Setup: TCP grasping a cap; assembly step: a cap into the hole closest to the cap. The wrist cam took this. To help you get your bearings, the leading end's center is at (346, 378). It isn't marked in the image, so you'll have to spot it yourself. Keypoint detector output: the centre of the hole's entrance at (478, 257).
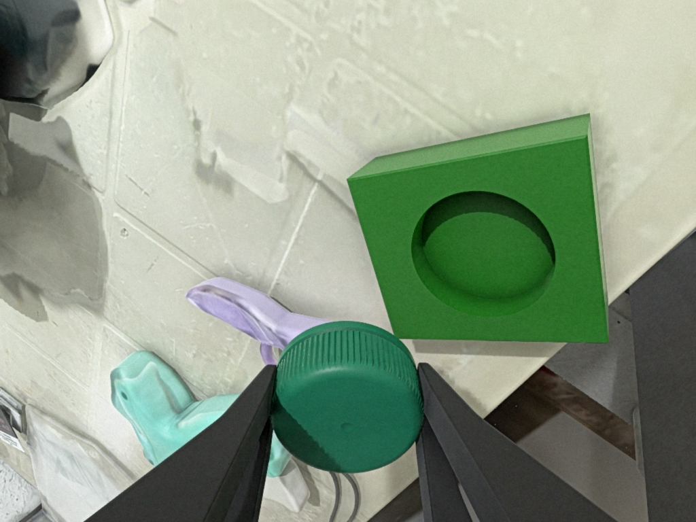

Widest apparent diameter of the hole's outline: 146 px
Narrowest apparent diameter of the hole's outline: 123 px
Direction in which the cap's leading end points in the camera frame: [0.01, -0.48, 0.88]
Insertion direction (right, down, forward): [0.43, -0.46, 0.78]
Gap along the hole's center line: 0.0414 m
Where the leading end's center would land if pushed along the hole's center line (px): (394, 305)
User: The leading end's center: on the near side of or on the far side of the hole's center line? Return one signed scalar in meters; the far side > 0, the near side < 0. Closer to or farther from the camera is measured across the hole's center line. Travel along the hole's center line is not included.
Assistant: +0.0352
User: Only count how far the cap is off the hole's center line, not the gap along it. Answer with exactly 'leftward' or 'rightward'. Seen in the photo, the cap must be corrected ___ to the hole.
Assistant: rightward
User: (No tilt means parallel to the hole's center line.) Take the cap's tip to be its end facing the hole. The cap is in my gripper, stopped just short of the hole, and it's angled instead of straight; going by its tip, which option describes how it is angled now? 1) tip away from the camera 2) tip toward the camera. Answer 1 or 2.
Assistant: 1
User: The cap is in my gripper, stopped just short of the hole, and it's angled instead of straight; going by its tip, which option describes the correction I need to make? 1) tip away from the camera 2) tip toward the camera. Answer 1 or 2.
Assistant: 2
